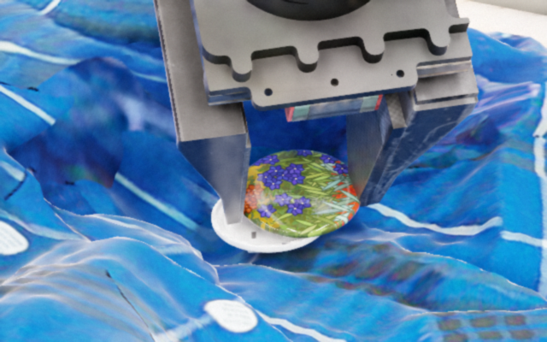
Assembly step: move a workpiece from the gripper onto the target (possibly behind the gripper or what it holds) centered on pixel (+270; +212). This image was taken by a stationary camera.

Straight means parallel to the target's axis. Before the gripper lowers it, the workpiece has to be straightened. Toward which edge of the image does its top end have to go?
Left

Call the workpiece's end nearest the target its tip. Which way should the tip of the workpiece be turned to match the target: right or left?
Right

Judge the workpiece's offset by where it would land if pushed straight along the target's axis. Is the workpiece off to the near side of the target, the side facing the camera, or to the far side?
far

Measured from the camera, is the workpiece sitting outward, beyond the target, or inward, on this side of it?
Outward

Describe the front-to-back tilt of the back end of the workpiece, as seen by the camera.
Leaning toward the camera

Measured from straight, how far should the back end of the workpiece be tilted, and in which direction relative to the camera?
10°, away from the camera

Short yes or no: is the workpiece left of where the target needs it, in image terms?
No

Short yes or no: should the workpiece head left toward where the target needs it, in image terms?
Yes

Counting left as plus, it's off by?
-10.3 mm
